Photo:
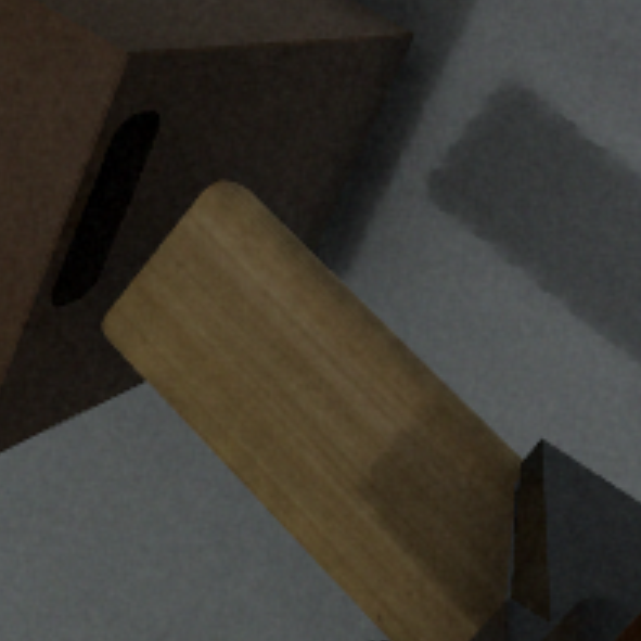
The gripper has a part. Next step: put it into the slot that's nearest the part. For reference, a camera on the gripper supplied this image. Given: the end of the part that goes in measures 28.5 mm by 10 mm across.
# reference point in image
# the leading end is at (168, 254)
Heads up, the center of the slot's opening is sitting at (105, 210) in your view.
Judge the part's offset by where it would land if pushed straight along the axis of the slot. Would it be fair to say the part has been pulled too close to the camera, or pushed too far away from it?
pushed
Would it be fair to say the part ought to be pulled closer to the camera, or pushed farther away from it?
pulled
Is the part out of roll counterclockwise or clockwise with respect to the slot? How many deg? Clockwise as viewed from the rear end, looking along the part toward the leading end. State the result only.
10° clockwise
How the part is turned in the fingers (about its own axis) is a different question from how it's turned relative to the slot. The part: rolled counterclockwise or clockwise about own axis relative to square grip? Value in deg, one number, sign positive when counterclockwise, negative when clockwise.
-10
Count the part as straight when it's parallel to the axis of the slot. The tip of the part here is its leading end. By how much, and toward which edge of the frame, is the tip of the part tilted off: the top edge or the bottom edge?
13° toward the top edge
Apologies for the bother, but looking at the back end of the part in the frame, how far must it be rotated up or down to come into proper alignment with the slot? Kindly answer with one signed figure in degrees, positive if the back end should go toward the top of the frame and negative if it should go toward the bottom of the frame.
+13°
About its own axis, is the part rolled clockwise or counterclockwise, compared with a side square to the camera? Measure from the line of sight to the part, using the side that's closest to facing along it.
counterclockwise
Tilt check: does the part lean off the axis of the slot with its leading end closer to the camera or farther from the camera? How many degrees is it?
5° farther
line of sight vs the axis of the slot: 66°
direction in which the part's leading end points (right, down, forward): [-0.70, -0.67, 0.26]
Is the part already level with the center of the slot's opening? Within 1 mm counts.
no
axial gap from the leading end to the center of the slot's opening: 10 mm
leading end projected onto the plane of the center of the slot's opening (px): (109, 219)
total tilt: 14°
